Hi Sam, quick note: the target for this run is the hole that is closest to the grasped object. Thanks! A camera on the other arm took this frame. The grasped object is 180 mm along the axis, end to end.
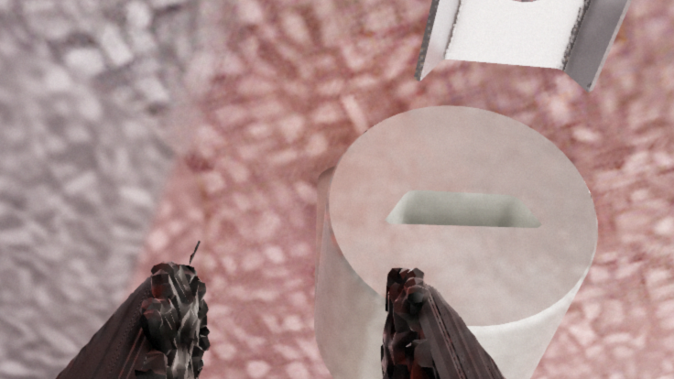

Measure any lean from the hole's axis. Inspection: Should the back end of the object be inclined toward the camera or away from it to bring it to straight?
The back end should be inclined 6° toward the camera.

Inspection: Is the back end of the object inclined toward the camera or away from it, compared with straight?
The back end is inclined 6° away from the camera.
